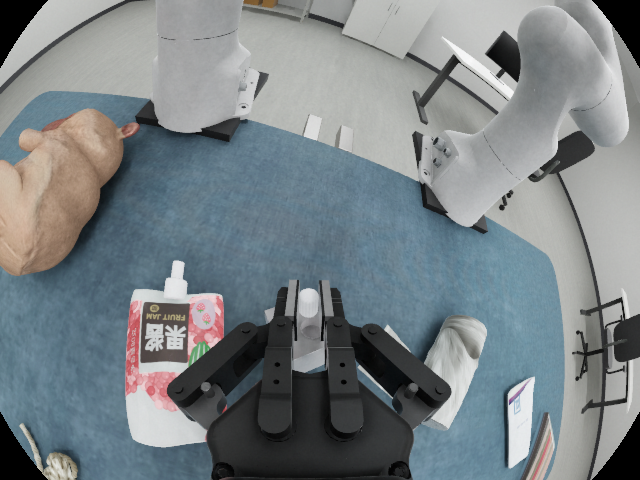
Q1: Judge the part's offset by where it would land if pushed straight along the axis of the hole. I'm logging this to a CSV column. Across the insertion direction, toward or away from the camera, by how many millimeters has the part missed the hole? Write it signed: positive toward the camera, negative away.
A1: -6.7

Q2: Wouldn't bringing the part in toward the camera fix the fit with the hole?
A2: Yes

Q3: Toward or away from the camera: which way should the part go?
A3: Toward the camera

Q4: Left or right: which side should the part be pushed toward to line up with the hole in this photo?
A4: right

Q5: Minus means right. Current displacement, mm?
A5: 3.7 mm

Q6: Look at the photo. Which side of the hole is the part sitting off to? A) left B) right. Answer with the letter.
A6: A

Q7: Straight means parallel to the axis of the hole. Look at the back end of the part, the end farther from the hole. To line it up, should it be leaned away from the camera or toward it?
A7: Toward it

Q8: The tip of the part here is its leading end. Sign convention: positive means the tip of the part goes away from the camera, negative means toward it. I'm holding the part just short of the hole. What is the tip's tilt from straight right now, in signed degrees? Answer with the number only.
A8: -5

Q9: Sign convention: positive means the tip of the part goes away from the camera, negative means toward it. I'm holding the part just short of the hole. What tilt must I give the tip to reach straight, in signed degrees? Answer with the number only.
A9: 5
